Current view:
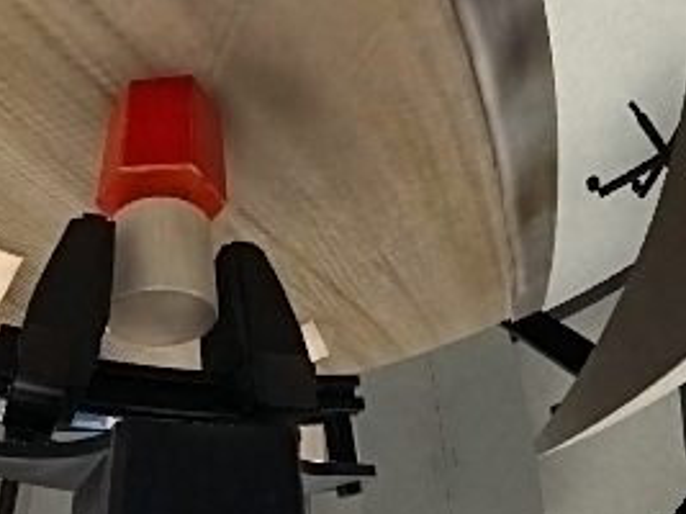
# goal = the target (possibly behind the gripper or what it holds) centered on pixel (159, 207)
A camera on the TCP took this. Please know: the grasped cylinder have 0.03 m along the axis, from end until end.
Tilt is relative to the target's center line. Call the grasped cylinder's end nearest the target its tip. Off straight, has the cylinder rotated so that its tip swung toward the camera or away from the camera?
Away from the camera
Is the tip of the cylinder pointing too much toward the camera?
No
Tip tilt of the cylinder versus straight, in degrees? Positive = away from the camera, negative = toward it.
+7.8°
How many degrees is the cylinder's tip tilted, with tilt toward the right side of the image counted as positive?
-2.3°
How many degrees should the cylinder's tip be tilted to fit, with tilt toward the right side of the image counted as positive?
2.3°
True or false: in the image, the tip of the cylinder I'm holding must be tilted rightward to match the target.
True
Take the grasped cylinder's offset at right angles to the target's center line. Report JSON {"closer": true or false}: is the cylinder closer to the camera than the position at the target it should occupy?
{"closer": true}
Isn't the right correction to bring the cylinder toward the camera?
No
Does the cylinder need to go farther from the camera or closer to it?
Farther from the camera, by 4.1 mm.
